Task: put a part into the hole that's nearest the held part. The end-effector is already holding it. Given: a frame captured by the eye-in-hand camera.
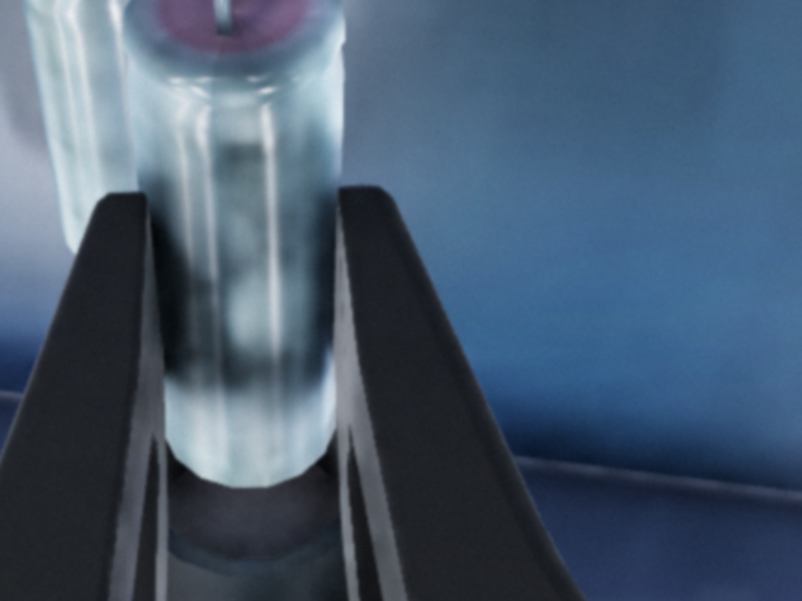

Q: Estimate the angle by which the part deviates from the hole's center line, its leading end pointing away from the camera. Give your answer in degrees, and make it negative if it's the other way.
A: -5.1

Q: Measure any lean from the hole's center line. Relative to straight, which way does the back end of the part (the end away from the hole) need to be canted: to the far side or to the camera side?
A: Camera side

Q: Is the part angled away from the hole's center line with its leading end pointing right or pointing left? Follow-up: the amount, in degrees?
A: Left, 1.2°

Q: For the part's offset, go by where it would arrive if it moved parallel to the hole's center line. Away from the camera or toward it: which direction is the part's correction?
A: Toward the camera.

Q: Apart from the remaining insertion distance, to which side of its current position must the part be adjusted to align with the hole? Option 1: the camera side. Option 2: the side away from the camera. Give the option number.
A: 1

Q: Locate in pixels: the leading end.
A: [249, 424]

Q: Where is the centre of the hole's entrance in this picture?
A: [248, 465]

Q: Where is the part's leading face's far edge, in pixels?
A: [243, 358]

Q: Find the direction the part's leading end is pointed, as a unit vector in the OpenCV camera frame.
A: [0.06, 0.70, 0.71]

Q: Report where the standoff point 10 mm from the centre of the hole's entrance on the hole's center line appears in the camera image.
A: [243, 394]

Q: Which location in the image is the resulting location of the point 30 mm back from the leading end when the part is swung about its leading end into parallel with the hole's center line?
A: [229, 166]

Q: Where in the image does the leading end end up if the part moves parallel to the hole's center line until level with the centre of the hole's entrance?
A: [250, 442]

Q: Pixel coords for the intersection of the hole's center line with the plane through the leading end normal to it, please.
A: [247, 447]

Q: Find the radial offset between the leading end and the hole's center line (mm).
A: 2.2 mm
